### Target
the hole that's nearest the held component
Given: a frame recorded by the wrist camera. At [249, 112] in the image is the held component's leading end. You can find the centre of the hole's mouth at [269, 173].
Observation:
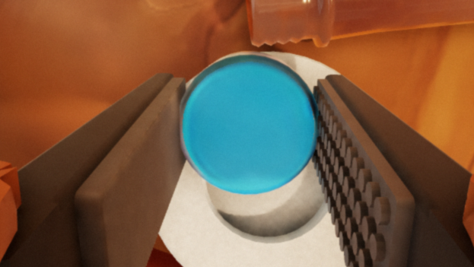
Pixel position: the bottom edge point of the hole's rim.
[270, 243]

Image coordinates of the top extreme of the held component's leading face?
[248, 50]

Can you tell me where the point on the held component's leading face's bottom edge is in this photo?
[249, 169]

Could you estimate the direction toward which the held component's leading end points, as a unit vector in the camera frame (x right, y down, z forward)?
[0.03, -0.23, 0.97]

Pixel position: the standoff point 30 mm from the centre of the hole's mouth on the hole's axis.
[278, 173]

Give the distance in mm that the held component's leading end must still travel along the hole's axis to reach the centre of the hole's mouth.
Hard to tell when looking along the axis: probably 3 to 17 mm. A side view would help.

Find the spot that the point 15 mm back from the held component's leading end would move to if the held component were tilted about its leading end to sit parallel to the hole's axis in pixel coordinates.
[250, 103]

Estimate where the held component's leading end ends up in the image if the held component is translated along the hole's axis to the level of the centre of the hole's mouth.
[248, 115]

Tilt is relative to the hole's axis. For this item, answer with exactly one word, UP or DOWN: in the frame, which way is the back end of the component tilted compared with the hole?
DOWN

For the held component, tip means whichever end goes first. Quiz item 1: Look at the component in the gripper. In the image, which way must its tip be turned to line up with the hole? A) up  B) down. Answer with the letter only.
B

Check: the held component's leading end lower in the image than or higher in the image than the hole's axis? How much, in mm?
16.5 mm higher

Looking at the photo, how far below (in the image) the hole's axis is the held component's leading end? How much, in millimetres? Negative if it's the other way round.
-16.5

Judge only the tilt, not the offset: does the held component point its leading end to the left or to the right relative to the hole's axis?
Right
